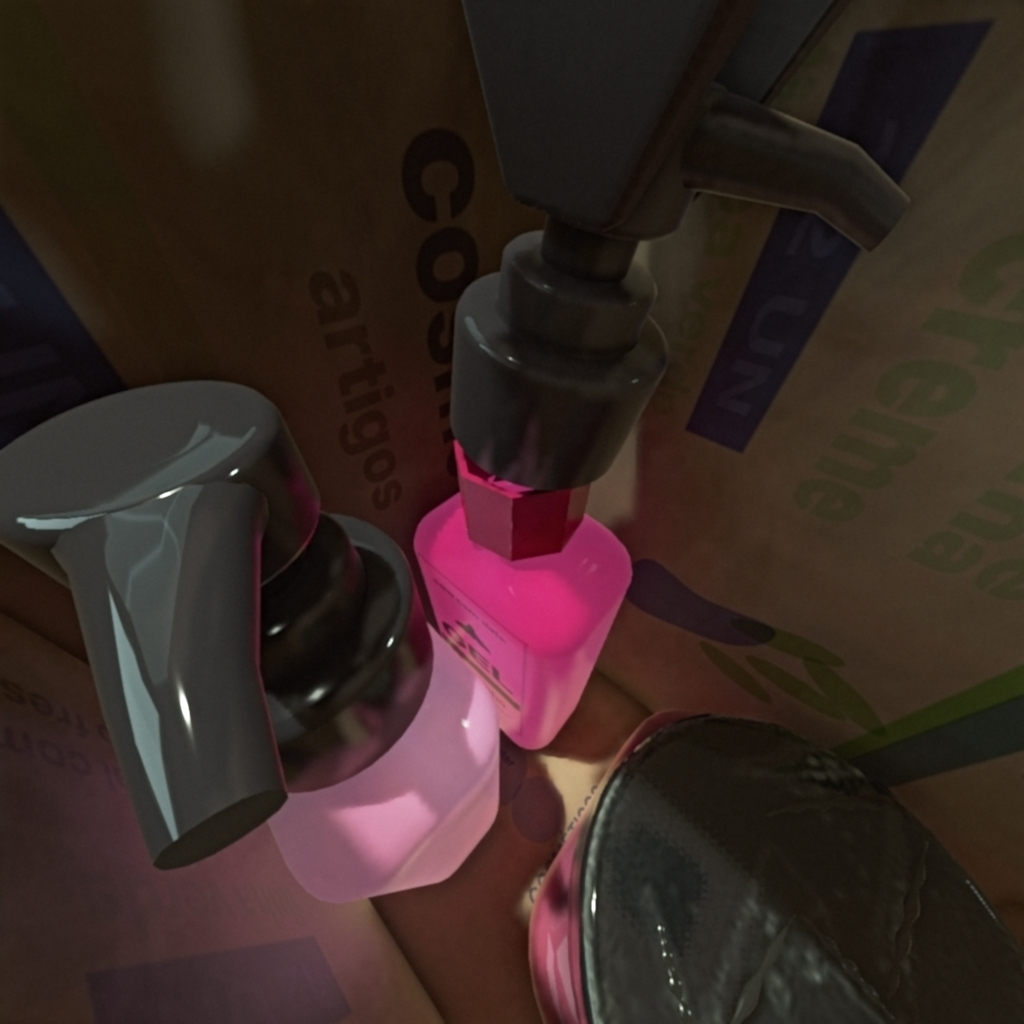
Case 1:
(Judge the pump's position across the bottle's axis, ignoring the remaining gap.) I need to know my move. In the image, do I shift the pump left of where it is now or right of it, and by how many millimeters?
Left of it, 2.3 mm
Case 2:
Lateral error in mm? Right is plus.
2.3 mm
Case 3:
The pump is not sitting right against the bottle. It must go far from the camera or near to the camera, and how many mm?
Near to the camera, by 3.5 mm.
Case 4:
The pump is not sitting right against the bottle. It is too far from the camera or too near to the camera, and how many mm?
Too far from the camera, by 3.5 mm.
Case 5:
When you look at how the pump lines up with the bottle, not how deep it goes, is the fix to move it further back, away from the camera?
No
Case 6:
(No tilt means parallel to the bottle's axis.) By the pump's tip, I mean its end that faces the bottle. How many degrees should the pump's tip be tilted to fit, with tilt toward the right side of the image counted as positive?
10°
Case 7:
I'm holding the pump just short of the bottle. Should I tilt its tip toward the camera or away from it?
Toward the camera.
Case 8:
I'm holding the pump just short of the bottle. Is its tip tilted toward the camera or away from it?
Away from the camera.
